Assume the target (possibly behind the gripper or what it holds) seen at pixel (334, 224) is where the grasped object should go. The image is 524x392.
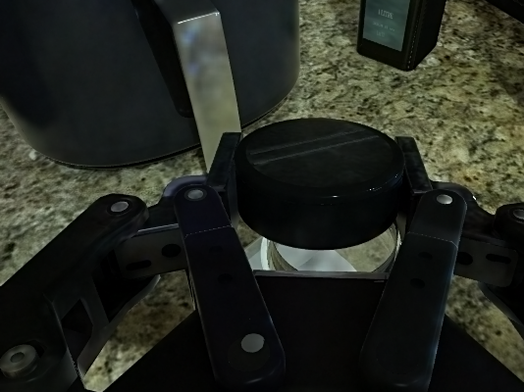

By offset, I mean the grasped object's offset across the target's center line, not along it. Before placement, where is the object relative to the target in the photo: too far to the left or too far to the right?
It's too far to the left.

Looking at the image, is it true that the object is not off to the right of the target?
Yes

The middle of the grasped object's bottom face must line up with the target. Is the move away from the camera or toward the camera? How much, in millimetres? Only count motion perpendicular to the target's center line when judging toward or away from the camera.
Toward, 1 mm

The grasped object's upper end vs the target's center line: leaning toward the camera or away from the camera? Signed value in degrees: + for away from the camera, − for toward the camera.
17

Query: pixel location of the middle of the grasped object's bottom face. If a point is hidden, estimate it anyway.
(317, 200)

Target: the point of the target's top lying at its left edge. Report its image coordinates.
(266, 221)

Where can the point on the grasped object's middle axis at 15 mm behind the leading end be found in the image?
(319, 161)

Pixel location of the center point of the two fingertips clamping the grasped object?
(318, 151)

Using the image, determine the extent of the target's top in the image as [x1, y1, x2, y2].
[266, 174, 402, 284]

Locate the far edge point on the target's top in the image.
(335, 174)

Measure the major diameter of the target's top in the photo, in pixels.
136 px

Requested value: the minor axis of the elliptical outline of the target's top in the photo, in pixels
109 px

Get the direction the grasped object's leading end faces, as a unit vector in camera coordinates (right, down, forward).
[-0.02, 0.85, 0.52]

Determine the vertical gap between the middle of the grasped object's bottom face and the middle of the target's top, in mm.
12 mm

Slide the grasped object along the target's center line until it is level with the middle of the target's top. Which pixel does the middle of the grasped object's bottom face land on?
(317, 222)

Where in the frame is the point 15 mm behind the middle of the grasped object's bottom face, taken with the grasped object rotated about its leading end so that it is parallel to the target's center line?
(318, 170)

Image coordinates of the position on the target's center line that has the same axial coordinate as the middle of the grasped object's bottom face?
(335, 202)

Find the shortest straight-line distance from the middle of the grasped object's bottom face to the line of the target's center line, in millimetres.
6 mm
